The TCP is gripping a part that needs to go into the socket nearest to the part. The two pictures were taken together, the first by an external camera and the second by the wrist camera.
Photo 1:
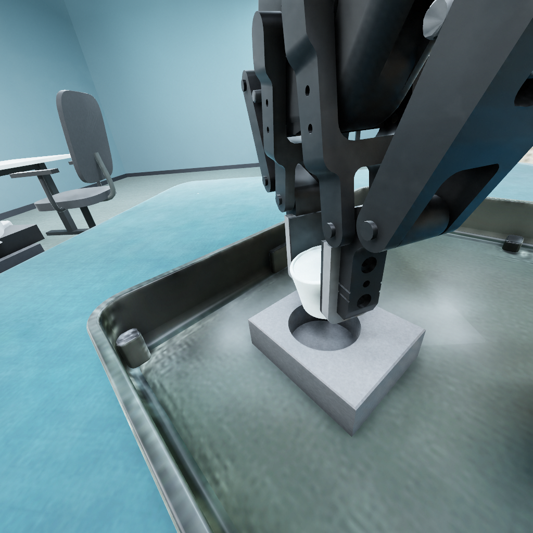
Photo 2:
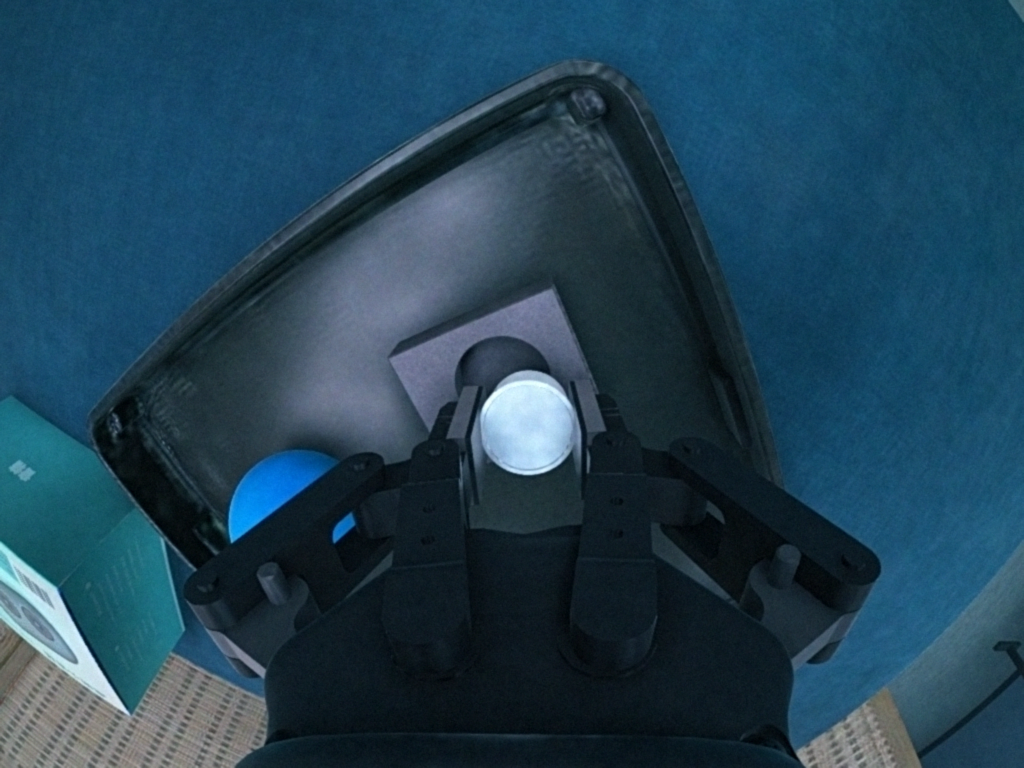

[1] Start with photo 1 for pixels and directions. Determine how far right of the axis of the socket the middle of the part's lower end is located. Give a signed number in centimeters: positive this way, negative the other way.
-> 0.22
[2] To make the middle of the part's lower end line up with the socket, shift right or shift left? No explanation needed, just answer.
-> Left
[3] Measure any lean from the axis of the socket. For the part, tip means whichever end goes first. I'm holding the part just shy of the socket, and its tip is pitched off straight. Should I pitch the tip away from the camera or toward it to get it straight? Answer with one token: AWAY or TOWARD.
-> TOWARD
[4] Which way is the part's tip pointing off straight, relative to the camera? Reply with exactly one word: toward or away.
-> away
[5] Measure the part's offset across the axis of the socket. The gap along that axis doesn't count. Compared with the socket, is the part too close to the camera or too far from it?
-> Too far
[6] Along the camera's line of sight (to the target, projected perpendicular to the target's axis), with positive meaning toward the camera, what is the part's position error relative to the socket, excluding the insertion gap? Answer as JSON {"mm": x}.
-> {"mm": -11.8}
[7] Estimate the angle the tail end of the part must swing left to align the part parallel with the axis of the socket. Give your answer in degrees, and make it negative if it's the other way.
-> -10
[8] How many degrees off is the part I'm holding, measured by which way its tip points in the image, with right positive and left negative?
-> 10°
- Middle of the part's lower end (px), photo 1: (328,299)
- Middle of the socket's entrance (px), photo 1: (323,322)
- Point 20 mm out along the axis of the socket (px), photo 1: (324,289)
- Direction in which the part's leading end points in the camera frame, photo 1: [0.29, 0.79, 0.54]
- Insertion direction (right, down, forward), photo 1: [0.09, 0.86, 0.50]
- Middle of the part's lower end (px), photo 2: (529,409)
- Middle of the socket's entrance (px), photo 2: (502,382)
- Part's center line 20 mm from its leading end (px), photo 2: (528,425)
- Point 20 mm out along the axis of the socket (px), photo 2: (499,408)
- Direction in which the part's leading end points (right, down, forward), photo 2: [0.05, -0.20, 0.98]
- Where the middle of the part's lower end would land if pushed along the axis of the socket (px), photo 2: (529,402)
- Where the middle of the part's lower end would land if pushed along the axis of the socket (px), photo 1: (328,307)
